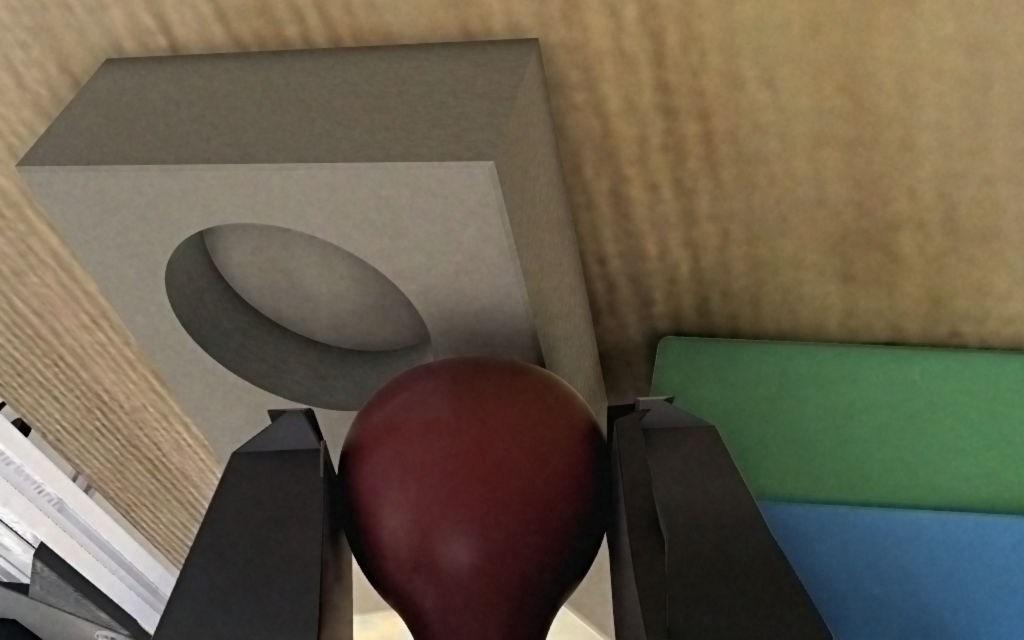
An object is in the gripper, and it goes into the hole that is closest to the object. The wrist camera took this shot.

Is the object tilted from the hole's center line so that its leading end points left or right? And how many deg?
Left, 16°
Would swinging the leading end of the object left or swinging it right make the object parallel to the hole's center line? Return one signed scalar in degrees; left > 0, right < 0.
-16
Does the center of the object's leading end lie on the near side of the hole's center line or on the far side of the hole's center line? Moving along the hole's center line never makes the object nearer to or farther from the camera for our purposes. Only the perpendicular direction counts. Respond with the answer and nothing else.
Near side
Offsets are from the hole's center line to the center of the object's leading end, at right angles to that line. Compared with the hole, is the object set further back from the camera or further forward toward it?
Further forward
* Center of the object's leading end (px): (473, 421)
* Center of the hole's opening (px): (298, 326)
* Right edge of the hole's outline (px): (428, 376)
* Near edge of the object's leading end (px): (509, 353)
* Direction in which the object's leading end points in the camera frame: [-0.05, -0.78, 0.62]
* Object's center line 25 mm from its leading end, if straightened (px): (418, 603)
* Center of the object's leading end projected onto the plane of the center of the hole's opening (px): (494, 353)
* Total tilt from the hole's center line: 16°
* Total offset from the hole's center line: 28 mm
